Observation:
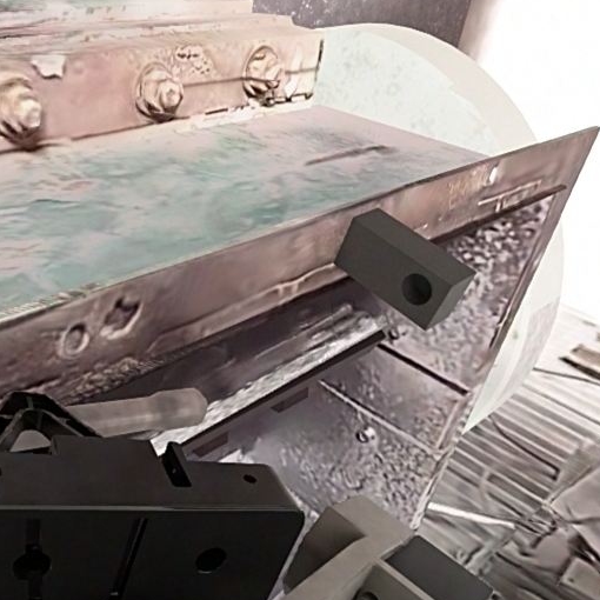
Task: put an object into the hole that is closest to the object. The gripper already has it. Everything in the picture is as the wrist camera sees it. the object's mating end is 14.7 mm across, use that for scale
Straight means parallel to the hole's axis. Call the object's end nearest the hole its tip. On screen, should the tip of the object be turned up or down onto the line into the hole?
up

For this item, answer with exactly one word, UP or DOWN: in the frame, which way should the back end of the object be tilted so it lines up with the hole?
DOWN

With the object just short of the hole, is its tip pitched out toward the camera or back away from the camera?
Back away from the camera

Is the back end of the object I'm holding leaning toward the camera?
Yes.

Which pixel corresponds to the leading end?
(198, 406)

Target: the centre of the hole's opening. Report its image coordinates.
(416, 289)

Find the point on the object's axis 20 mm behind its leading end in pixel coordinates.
(158, 411)

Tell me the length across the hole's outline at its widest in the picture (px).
33 px

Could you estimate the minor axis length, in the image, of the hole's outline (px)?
29 px

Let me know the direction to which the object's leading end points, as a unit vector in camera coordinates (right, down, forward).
[0.76, -0.08, 0.65]

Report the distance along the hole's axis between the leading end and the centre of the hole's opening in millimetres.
155.9 mm

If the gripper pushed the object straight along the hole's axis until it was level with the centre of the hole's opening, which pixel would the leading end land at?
(416, 289)

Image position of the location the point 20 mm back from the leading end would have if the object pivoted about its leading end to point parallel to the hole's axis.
(159, 427)

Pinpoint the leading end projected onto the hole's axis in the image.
(198, 406)
